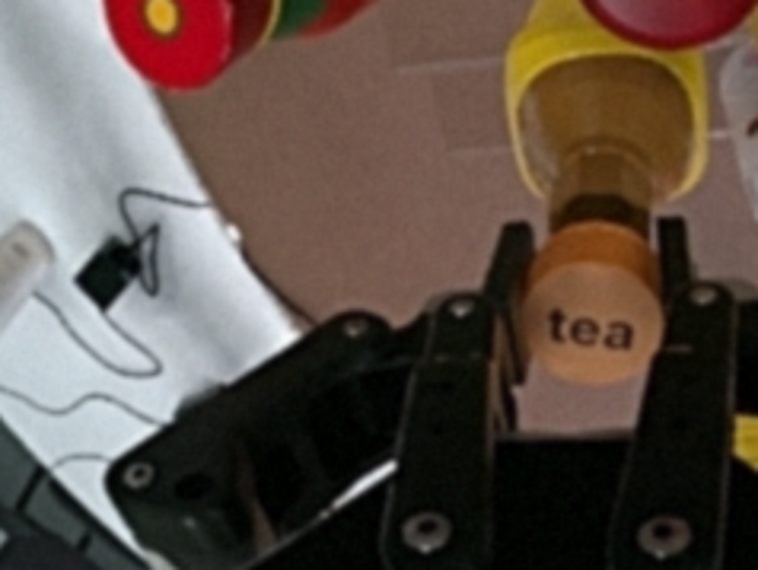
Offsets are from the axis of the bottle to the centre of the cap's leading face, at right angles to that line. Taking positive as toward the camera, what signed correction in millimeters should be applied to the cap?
+9 mm

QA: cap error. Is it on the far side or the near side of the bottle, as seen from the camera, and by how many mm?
Far side, 9 mm

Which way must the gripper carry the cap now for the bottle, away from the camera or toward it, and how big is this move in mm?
Toward the camera, 9 mm.

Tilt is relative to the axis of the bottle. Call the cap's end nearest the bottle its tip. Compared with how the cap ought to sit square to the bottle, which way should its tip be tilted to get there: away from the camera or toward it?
Toward it
